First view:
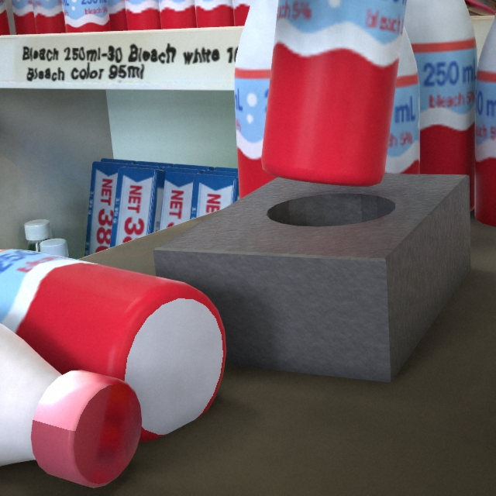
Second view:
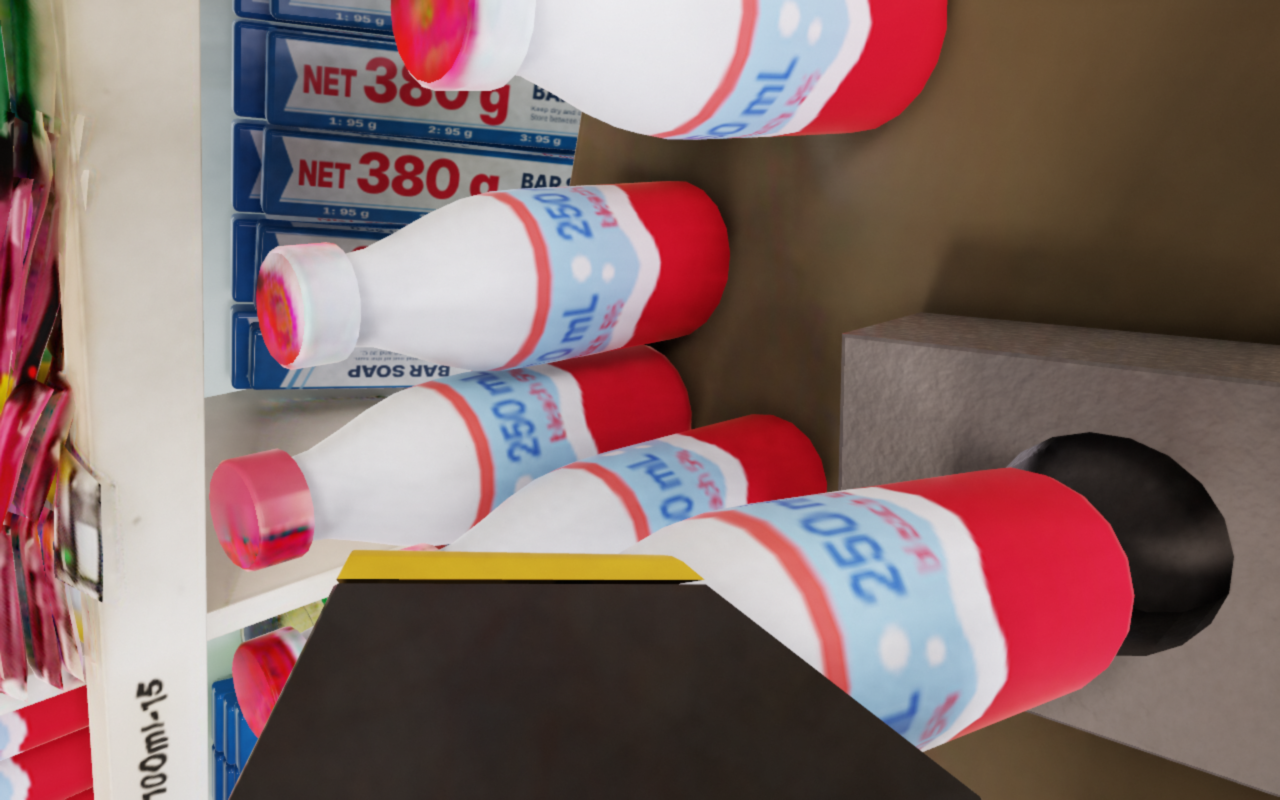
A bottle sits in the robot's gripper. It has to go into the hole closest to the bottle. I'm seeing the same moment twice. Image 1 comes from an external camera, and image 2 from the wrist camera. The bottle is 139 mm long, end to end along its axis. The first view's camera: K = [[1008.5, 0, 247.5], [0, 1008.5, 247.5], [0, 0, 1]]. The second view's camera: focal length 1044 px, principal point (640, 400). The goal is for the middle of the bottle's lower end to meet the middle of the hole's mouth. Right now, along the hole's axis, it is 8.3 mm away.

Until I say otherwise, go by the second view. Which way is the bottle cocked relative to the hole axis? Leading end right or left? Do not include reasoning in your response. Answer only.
right
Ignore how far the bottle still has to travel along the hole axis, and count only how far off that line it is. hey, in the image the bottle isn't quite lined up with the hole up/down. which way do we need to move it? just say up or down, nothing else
up
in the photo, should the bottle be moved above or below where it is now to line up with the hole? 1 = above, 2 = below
1
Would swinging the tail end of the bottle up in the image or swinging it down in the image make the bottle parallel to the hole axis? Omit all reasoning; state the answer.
down
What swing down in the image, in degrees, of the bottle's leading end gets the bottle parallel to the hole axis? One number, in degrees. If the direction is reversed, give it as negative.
-6
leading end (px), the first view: (321, 179)
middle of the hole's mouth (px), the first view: (330, 209)
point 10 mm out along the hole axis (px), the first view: (329, 181)
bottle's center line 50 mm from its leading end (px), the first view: (337, 41)
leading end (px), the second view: (1027, 577)
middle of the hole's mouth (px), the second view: (1098, 545)
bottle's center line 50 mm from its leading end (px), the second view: (864, 620)
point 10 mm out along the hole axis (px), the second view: (1080, 560)
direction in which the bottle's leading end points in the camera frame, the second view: [0.79, -0.04, 0.61]
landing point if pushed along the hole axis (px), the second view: (1043, 565)
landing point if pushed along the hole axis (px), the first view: (322, 201)
